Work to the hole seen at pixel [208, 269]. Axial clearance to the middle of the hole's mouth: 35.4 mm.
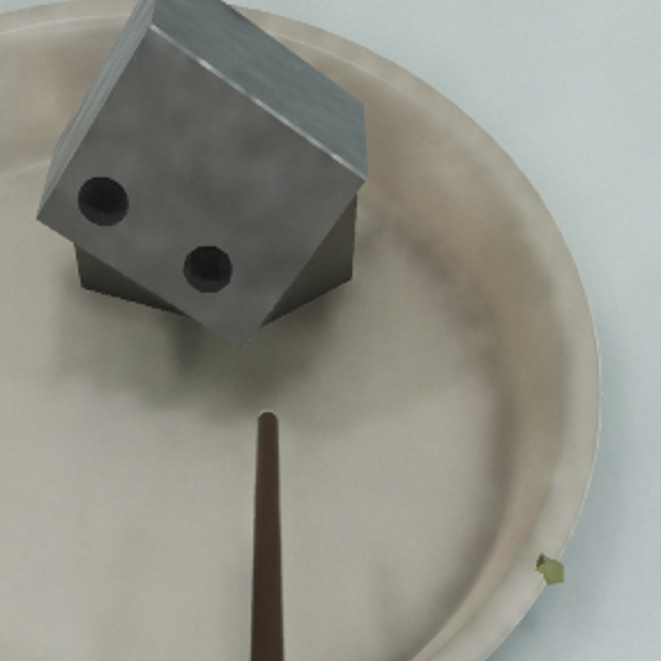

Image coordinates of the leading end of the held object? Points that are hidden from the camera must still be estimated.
(267, 416)

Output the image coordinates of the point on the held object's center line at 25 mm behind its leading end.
(267, 507)

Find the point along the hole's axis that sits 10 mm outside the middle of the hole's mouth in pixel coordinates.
(205, 294)

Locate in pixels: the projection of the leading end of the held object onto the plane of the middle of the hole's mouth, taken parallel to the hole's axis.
(270, 321)

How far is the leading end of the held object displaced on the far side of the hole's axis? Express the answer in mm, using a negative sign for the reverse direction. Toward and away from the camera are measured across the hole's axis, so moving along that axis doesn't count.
10

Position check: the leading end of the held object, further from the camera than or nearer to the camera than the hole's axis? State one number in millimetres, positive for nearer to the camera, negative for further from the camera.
-10

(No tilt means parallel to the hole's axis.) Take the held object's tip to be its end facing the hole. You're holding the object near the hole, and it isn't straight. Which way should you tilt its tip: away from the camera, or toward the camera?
away

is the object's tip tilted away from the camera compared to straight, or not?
no

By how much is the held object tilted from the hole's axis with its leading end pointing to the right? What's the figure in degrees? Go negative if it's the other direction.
-1.3
